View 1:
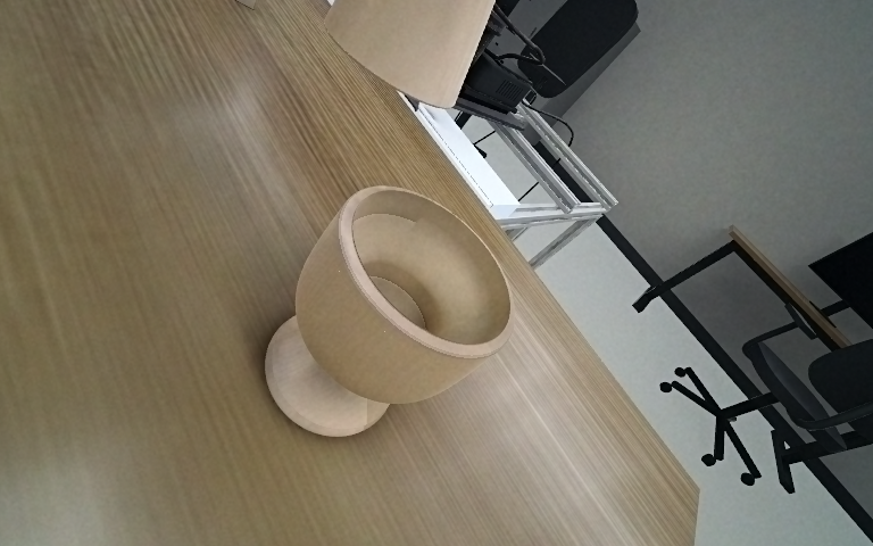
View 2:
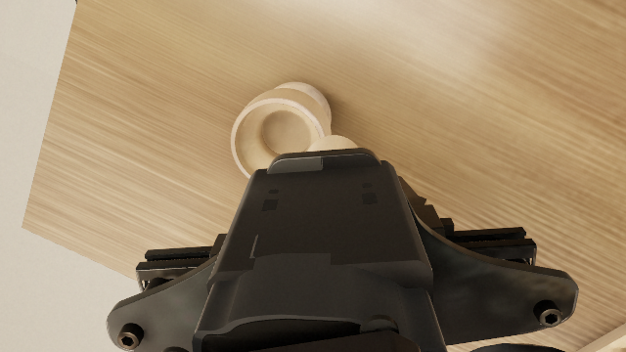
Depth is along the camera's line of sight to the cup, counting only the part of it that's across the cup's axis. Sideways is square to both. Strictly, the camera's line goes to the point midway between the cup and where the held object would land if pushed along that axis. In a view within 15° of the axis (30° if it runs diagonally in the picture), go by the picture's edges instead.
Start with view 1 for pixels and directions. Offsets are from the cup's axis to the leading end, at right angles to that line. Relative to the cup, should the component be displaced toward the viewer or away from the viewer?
Toward the viewer
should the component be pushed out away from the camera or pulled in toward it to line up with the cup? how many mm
pulled in toward the camera, 2 mm
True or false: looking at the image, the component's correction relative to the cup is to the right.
True
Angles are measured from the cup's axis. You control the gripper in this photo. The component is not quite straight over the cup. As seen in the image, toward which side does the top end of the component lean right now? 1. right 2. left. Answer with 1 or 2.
2
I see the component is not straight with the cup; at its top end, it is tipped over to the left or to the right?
It is tipped to the left.
